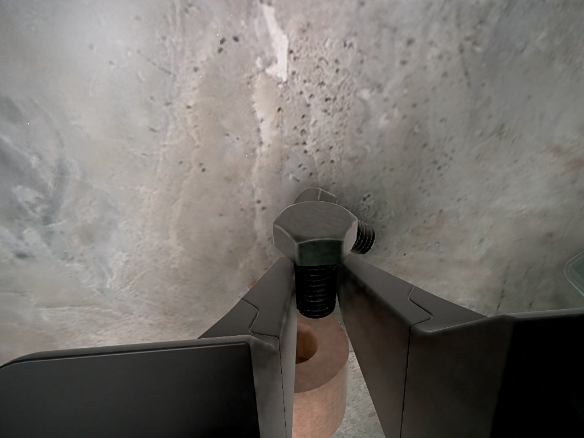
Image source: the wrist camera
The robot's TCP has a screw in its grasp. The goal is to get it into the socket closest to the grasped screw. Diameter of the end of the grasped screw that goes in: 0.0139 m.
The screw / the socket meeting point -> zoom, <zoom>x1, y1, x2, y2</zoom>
<zoom>200, 168, 470, 438</zoom>
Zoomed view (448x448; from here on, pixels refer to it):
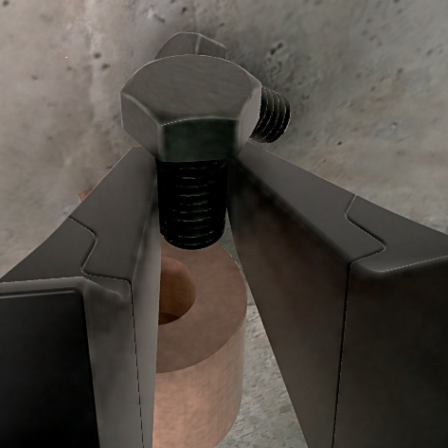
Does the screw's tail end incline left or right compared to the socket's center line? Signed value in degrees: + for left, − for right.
-1
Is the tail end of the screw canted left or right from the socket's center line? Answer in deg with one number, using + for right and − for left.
1
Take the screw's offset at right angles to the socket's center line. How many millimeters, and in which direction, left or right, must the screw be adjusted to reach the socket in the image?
9 mm, left
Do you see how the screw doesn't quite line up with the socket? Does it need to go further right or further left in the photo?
It needs to go further left.
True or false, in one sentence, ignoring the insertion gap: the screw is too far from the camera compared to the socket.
False, it is not too far from the camera.
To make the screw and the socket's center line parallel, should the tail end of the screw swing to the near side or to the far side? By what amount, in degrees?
far side, 1°
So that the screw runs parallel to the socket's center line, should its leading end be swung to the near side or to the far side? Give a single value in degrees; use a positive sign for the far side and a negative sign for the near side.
-1
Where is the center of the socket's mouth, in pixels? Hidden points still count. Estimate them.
(154, 288)
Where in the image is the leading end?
(192, 227)
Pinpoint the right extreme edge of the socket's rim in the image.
(197, 286)
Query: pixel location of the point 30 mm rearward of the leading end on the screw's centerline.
(192, 100)
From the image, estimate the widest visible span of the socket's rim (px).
86 px
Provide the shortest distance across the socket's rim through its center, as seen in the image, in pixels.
69 px
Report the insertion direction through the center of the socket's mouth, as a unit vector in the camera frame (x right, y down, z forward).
[0.05, 0.87, 0.49]
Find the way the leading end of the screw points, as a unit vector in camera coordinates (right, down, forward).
[0.03, 0.86, 0.50]
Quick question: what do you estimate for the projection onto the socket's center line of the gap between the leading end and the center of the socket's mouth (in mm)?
22 mm
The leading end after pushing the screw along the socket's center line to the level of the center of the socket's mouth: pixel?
(193, 302)
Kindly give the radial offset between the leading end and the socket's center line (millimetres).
9 mm
